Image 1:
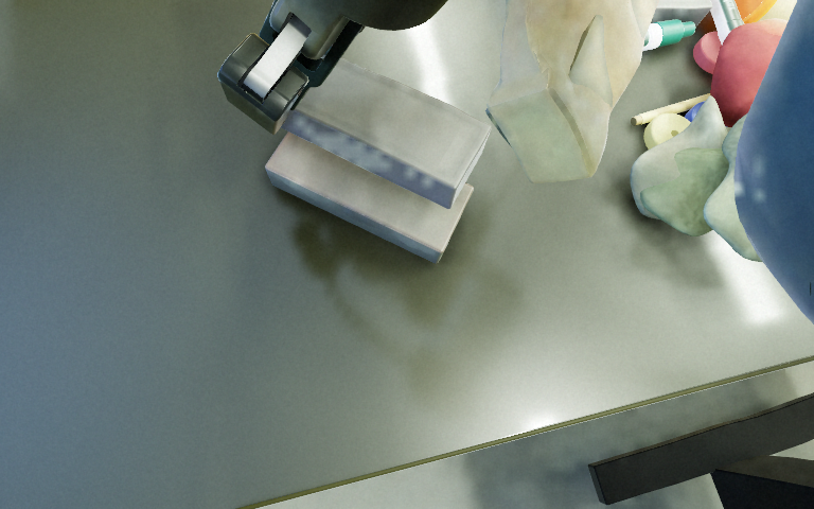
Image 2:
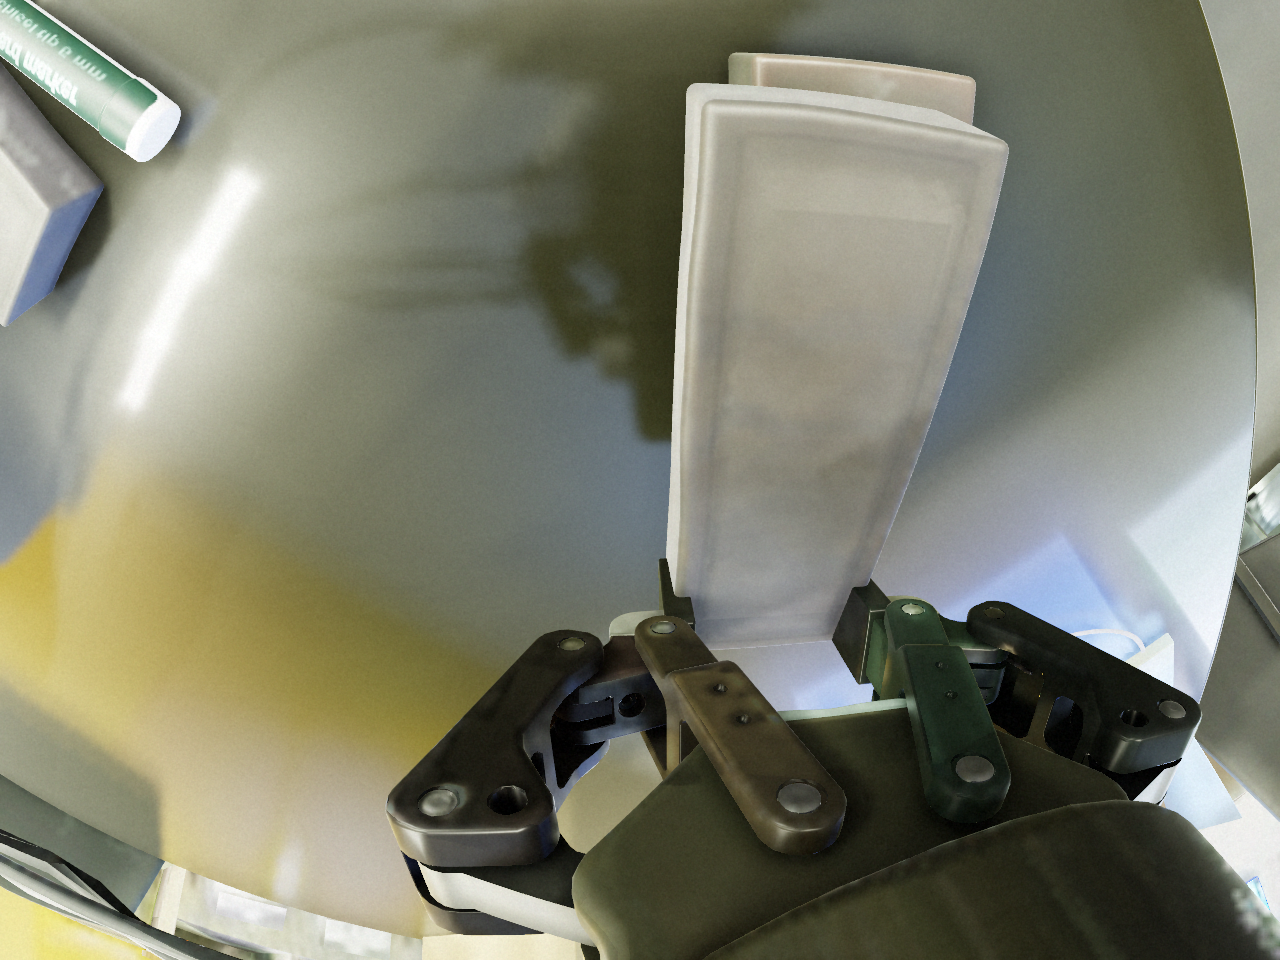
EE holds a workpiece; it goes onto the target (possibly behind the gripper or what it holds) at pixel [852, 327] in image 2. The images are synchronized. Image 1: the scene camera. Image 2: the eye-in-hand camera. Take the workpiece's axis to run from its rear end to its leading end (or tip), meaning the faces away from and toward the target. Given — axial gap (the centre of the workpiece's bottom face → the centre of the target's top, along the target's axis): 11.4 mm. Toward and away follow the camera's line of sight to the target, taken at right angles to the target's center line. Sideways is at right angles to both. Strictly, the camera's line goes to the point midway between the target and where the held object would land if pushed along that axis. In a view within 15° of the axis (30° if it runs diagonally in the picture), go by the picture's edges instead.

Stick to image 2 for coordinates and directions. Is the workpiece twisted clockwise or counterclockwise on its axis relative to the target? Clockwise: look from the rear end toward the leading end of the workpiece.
clockwise

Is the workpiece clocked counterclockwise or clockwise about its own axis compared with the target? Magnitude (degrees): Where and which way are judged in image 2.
3 degrees clockwise

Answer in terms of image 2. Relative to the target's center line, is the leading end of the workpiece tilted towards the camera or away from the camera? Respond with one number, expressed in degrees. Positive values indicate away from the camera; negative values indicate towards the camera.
-1

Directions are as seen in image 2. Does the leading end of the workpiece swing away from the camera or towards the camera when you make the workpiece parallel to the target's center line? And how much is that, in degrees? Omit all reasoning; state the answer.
1 degree away

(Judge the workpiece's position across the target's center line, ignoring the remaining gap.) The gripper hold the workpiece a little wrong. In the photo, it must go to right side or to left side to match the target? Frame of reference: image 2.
Right side

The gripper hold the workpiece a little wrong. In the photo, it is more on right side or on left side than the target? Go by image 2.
Left side

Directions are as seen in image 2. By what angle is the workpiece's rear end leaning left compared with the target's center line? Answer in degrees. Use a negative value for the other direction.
4

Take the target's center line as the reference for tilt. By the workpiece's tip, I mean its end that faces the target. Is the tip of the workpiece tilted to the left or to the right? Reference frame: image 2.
The tip is tilted to the right.
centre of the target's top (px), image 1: (370, 176)
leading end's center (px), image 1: (372, 135)
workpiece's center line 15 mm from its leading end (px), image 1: (372, 120)
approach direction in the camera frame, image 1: [-0.09, 0.31, 0.95]
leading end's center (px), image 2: (780, 390)
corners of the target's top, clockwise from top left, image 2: (752, 53), (979, 77), (898, 510), (736, 528)
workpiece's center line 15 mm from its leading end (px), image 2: (795, 432)
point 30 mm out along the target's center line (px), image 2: (904, 394)
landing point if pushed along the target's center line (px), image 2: (767, 365)
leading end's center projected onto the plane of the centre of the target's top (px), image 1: (372, 145)
